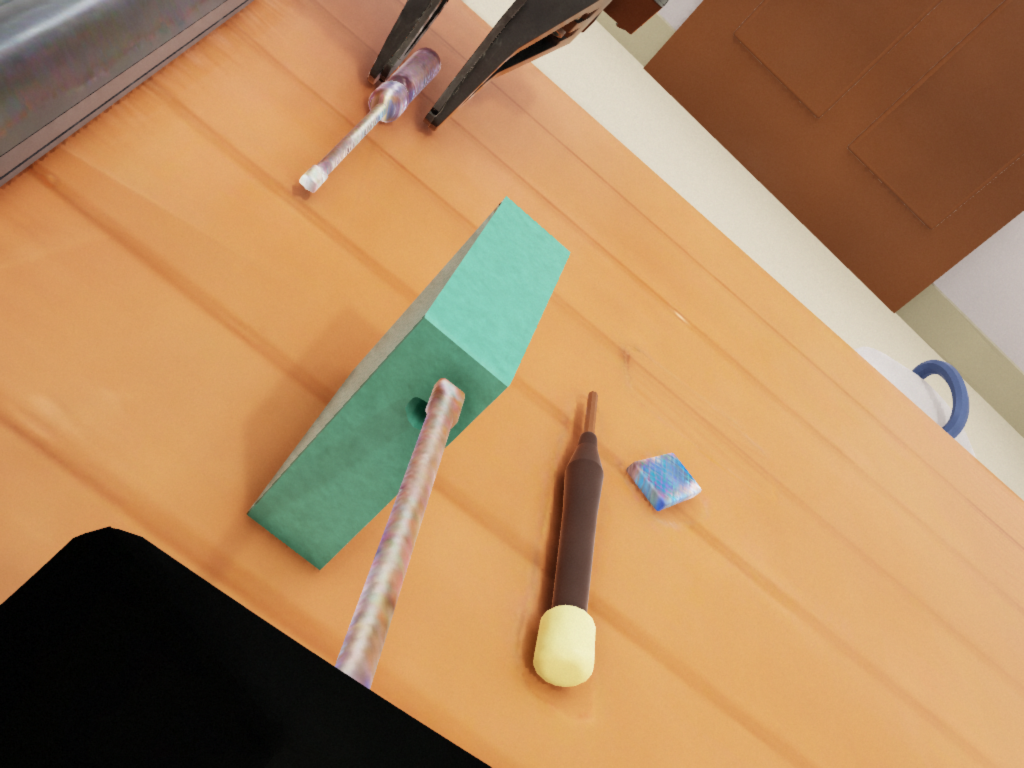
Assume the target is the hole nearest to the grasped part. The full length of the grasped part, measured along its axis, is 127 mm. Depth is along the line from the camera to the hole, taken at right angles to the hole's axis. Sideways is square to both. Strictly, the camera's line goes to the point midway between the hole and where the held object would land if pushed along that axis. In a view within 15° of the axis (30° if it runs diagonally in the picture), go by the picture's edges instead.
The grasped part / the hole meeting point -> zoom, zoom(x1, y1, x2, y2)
zoom(300, 250, 530, 480)
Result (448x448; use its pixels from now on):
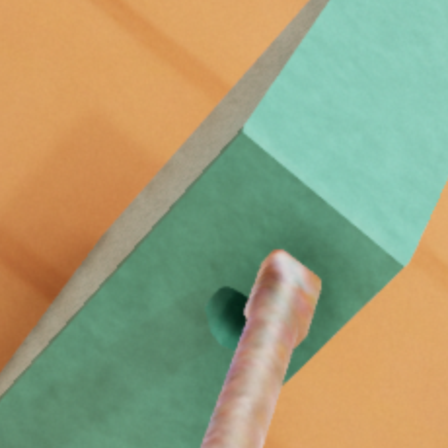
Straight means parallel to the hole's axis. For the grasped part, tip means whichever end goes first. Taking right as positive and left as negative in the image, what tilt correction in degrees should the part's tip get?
5°
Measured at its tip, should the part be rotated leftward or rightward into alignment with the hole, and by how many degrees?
Rightward, 5°
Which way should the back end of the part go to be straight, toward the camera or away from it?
Away from the camera, by 8°.
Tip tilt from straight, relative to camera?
8° away from the camera.
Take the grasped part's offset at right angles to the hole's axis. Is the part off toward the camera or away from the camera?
toward the camera
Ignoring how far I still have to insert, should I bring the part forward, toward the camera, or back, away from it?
I should bring it back.
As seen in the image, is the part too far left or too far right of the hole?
Too far right
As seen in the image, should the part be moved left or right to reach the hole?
Left
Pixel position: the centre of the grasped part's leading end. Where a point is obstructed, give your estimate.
[292, 271]
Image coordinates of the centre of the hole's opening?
[239, 324]
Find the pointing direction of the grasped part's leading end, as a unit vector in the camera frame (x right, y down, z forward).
[0.09, -0.42, 0.90]
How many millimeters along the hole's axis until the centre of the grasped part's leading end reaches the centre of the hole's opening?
3.7 mm
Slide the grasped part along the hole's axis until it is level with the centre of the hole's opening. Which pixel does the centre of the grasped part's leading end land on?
[304, 250]
